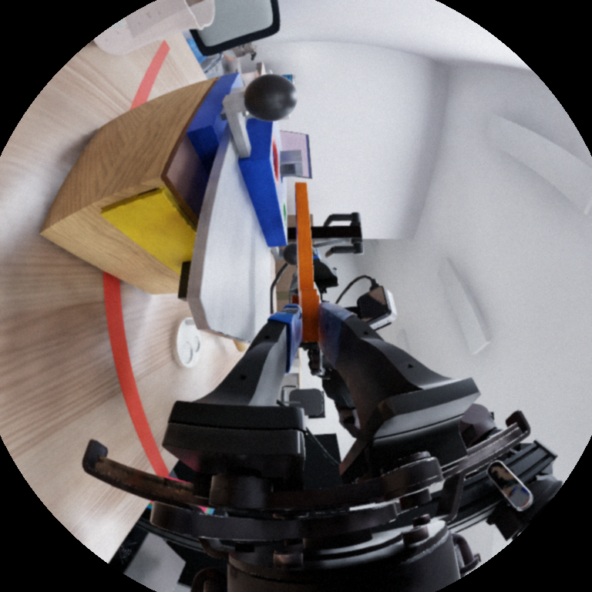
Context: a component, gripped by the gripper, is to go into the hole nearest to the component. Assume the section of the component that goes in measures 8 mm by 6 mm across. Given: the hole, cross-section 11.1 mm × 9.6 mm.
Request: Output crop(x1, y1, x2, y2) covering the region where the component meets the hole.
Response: crop(240, 160, 340, 260)
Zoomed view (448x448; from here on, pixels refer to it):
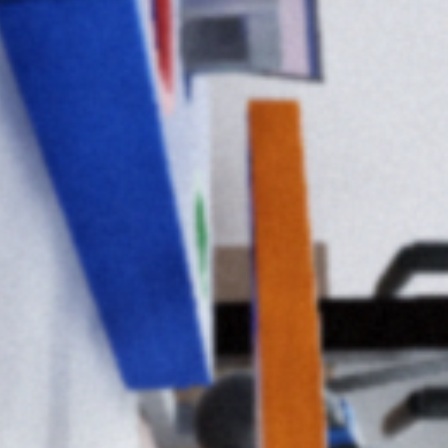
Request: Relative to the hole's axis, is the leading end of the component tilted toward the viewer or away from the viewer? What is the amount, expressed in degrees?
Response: Toward, 7 deg
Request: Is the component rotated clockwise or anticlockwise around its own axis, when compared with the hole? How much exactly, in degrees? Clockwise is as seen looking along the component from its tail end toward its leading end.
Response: Clockwise, 6 deg
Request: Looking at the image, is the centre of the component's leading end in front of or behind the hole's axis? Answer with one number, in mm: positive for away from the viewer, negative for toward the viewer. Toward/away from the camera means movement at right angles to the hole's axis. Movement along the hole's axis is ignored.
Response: -0.2
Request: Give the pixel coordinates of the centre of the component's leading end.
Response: (272, 107)
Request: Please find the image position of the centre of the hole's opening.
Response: (208, 41)
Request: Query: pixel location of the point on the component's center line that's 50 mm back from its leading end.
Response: (286, 402)
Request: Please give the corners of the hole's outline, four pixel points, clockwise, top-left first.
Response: (171, 22), (241, 17), (245, 59), (177, 64)
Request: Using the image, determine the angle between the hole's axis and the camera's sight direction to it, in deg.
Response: 42 deg
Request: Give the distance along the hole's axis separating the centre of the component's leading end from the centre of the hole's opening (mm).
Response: 16.4 mm
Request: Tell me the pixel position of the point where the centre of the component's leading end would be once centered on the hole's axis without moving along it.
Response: (209, 109)
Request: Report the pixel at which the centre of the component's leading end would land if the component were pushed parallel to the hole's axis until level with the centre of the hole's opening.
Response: (268, 38)
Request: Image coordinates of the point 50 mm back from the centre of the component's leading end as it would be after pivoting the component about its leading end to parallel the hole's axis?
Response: (286, 384)
